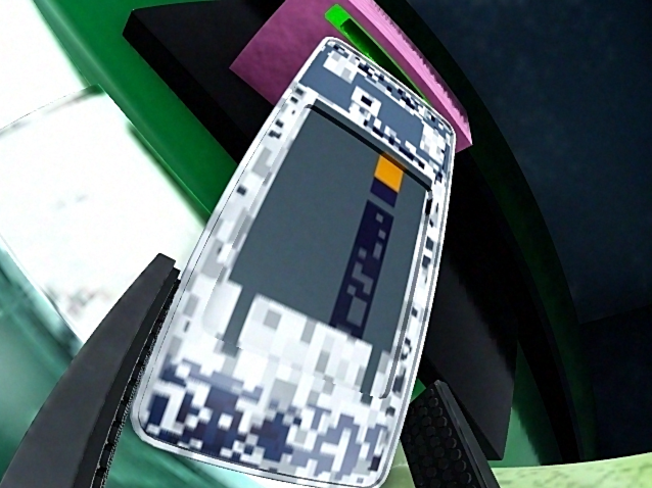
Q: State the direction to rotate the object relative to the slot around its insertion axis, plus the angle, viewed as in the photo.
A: clockwise, 10°
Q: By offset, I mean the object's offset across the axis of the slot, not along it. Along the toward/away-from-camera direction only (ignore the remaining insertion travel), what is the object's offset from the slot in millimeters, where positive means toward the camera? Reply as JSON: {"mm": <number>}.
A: {"mm": 2}
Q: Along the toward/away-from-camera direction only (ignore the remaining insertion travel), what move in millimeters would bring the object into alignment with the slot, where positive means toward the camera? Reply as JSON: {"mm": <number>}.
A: {"mm": -2}
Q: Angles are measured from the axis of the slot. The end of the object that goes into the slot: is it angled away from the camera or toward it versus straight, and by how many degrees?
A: Toward the camera, 14°
